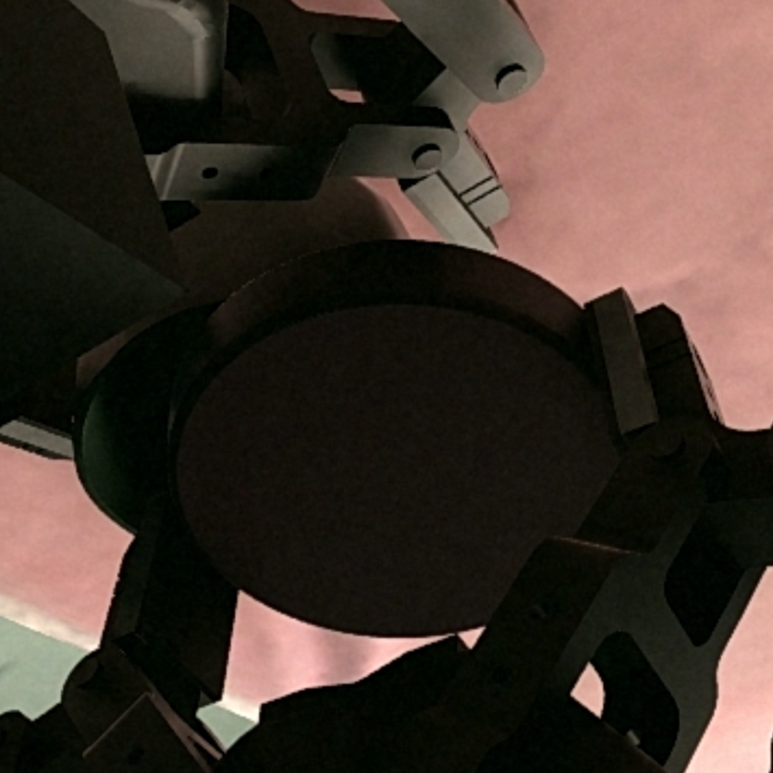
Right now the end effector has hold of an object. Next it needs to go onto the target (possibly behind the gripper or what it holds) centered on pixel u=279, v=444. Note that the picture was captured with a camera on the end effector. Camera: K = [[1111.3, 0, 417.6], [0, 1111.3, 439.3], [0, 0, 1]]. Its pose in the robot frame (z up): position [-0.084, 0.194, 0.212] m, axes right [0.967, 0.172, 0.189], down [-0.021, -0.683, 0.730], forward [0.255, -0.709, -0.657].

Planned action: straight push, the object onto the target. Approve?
No. Swing the object's rear end 10° right and 9° to the far side, pivoting on its leading end. Shift the object 22.3 mm left and 6.6 mm to the far side. Then guide it straight on.
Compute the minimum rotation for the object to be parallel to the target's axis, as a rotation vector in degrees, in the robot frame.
[6, 12, 0]
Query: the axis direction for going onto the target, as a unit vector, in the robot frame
[0.00, 0.00, -1.00]
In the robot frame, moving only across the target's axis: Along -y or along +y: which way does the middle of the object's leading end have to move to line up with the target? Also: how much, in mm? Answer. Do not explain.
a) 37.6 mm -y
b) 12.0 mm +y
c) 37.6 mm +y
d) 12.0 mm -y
d
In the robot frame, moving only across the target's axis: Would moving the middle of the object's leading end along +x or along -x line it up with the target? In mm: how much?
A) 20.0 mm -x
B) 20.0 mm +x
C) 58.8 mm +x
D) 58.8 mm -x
A
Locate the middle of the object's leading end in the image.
(401, 441)
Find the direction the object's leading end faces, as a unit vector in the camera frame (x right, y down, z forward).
[-0.01, -0.64, 0.77]
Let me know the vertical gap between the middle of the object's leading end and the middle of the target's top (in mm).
10.9 mm
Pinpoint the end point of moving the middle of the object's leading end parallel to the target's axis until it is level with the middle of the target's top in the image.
(391, 398)
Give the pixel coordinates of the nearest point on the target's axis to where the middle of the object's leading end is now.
(285, 487)
